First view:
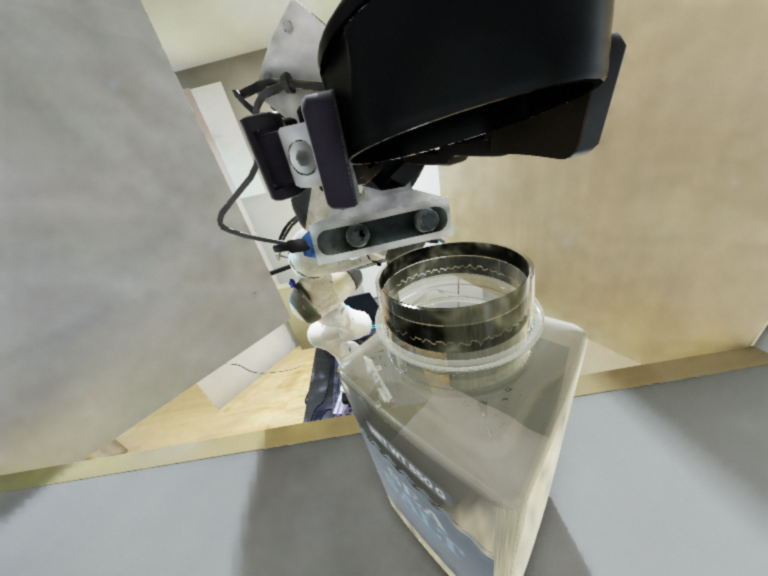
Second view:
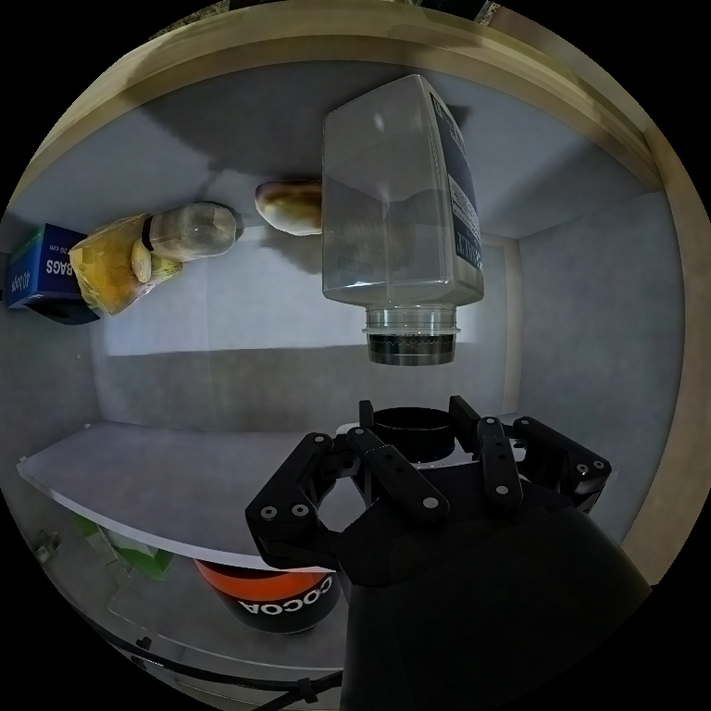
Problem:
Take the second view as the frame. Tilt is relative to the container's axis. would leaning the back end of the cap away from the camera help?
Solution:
yes
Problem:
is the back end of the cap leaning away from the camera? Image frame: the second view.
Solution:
no
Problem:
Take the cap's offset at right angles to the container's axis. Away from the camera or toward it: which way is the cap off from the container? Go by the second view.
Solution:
away
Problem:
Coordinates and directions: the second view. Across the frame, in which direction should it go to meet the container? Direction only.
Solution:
left
